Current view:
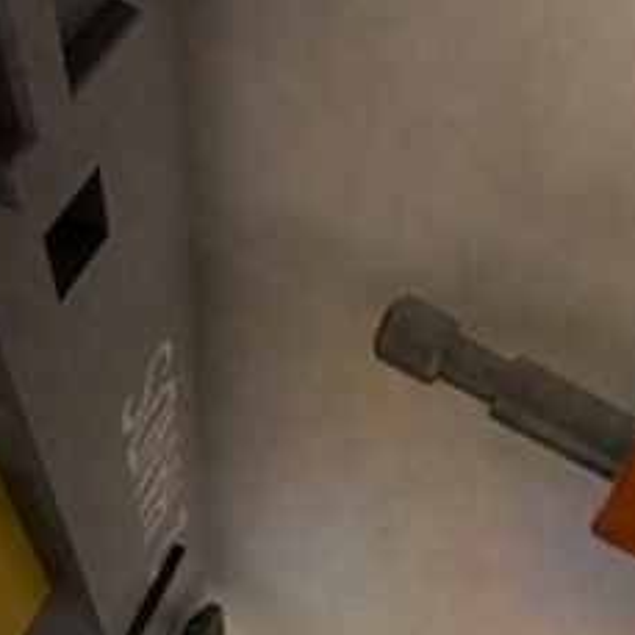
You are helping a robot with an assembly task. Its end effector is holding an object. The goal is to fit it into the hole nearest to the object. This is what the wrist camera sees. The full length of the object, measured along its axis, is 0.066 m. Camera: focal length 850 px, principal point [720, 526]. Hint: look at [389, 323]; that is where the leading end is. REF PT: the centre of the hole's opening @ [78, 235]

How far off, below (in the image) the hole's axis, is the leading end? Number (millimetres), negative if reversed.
-3.4

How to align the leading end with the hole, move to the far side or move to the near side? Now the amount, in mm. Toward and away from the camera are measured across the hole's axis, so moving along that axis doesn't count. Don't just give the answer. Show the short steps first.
Leading end at [389, 323], hole at [78, 235]
Gap along the axis ≈ 26.4 mm
Pushed straight in, it lands at [108, 207]
Its miss has a component of 19.5 px to the far side
Scale that way ≈ 4.41 px/mm
Offset = 19.5 / 4.41 = 4.4 mm
Answer: Near side, 4.4 mm

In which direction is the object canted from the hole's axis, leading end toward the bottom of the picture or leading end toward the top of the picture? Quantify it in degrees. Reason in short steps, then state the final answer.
Leading end at [389, 323]
20 mm back along its center line: [559, 414]
If it were straight, that would be at [566, 396]
The difference has a component of 19.6 px toward the bottom of the picture
At about 8.89 px/mm, that's 19.6 / 8.89 = 2.2 mm
Its rear end leans asin(2.2 / 20) = 6° that way, so its leading end points toward the top of the picture
Answer: Up, 6 degrees

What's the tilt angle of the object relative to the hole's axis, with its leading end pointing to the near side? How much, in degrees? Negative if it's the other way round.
-10

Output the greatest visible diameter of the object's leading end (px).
75 px

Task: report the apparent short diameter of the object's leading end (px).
19 px

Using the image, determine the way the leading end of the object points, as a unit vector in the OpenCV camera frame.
[-0.87, -0.46, -0.19]

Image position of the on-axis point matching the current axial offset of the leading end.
[375, 353]
